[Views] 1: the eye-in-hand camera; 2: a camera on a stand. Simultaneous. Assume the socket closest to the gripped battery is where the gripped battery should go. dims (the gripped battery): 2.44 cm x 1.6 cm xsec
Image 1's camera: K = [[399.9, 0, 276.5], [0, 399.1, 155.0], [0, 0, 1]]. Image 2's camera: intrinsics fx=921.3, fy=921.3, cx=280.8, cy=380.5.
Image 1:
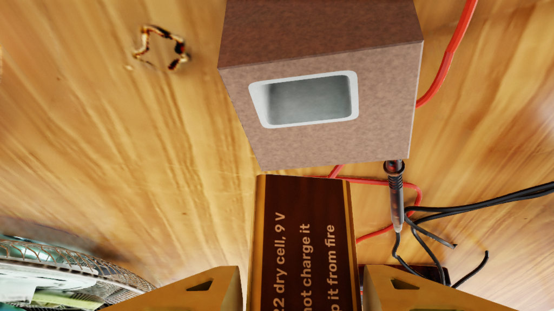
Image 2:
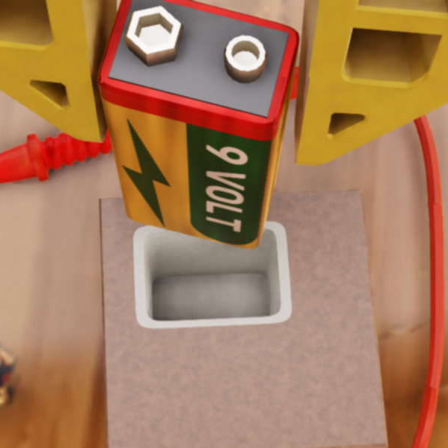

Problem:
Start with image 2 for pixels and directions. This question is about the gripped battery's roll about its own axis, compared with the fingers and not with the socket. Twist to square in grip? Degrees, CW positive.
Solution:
-10°

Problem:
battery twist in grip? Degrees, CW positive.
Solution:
+10°

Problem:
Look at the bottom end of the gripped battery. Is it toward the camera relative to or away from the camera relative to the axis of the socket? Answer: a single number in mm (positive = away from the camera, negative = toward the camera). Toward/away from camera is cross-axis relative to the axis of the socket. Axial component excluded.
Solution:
2.8

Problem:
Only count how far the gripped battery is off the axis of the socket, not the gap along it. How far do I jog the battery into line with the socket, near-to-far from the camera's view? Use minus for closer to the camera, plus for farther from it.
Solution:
-2.8 mm
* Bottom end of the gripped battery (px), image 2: (201, 196)

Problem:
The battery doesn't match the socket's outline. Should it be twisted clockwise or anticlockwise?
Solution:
anticlockwise

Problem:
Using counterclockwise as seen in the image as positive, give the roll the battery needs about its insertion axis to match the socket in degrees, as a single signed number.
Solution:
17
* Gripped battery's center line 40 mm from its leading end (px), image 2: (200, 76)
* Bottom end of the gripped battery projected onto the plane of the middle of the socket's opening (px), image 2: (202, 261)

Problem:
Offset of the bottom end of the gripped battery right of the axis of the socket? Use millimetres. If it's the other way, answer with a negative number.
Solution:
-2.1
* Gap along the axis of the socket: 33.3 mm
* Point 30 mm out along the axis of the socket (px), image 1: (307, 183)
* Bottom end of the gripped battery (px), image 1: (299, 189)
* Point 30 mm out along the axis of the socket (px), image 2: (213, 218)
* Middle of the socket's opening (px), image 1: (305, 102)
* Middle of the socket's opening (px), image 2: (212, 273)
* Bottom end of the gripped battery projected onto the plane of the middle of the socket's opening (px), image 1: (298, 96)
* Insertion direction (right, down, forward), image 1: [0.02, -0.83, 0.56]

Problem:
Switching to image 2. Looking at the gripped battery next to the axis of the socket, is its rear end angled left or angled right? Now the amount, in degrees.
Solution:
0 degrees
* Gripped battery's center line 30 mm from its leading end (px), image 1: (301, 306)

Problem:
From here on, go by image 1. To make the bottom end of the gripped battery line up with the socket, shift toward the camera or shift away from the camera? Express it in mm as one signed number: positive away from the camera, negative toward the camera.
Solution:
2.6

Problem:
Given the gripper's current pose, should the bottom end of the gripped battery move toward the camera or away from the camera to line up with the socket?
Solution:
Away
